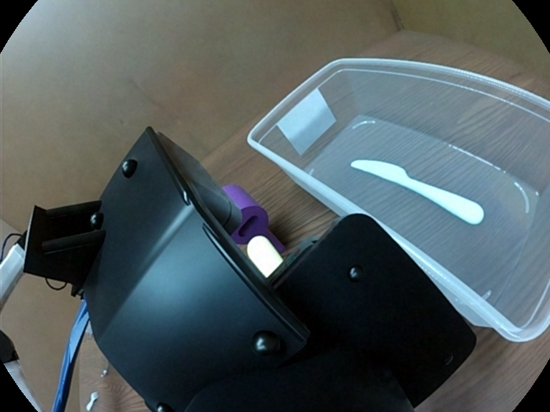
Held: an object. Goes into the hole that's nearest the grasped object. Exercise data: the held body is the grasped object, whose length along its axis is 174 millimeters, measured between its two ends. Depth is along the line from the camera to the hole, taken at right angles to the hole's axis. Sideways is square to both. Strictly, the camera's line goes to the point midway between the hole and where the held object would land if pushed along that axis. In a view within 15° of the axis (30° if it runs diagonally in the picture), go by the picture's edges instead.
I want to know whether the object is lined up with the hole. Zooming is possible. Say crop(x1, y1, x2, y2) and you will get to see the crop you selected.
crop(210, 180, 310, 280)
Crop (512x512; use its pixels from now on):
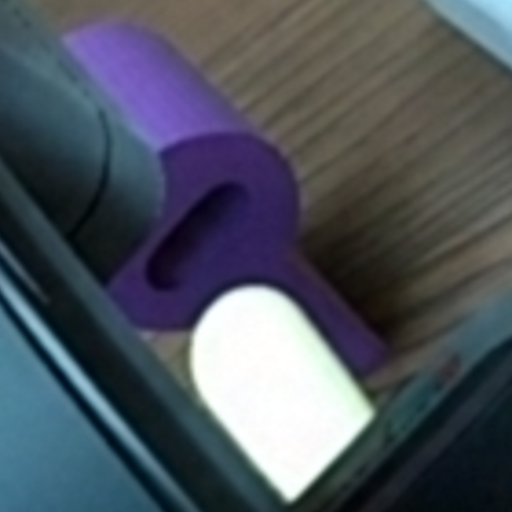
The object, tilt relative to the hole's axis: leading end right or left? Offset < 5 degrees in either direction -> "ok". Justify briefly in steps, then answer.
Leading end at (217, 311)
30 mm back along its center line: (302, 417)
If it were straight, that would be at (299, 417)
The difference has a component of 2.2 px right
At about 6.27 px/mm, that's 2.2 / 6.27 = 0.4 mm
Its tail end leans asin(0.4 / 30) = 1° that way, so its leading end points left
So: ok
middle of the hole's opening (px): (198, 237)
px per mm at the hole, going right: 5.2
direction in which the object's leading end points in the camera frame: [-0.52, -0.45, 0.73]
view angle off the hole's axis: 41 degrees
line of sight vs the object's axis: 46 degrees
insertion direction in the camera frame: [-0.50, -0.44, 0.74]
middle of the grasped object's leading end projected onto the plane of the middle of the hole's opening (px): (170, 247)
